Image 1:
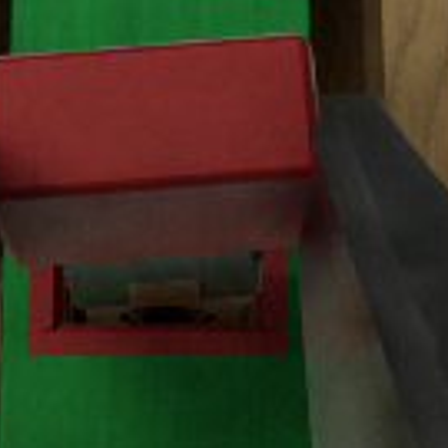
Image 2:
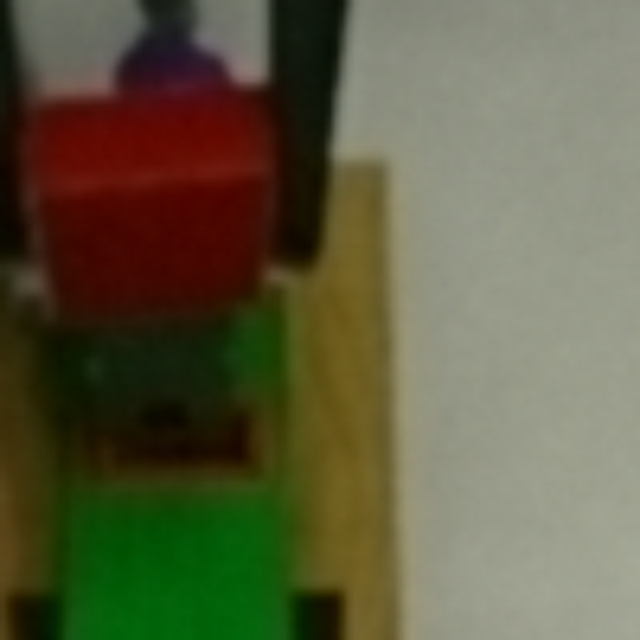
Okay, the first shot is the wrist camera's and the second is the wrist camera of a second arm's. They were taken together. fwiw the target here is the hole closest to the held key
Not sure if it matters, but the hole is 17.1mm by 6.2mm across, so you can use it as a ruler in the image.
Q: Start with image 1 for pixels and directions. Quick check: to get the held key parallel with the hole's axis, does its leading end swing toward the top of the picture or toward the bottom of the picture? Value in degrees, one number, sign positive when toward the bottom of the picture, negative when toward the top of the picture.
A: 2
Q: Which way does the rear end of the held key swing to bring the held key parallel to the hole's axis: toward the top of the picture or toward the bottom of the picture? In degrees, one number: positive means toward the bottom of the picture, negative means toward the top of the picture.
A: -2
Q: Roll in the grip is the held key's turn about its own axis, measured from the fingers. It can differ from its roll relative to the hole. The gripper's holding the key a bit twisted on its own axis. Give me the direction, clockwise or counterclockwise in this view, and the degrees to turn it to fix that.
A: Clockwise, 5°
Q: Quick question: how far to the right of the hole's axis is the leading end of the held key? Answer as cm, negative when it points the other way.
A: 0.09
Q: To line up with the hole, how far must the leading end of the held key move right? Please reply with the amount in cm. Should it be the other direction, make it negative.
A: -0.09
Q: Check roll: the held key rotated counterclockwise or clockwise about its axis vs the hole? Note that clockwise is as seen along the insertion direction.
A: Counterclockwise
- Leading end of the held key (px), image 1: (166, 283)
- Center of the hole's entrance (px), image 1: (157, 289)
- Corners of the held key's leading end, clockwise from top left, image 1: (83, 271), (246, 258), (250, 296), (85, 308)
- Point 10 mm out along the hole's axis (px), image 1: (151, 259)
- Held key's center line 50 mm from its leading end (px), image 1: (148, 122)
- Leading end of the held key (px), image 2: (166, 431)
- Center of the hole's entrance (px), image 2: (173, 439)
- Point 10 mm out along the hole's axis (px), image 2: (172, 400)
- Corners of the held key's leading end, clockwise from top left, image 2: (105, 423), (224, 412), (227, 438), (107, 449)
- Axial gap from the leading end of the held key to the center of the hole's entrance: 0.22 cm
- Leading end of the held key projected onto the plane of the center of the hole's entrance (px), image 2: (166, 439)
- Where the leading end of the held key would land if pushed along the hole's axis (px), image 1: (167, 289)
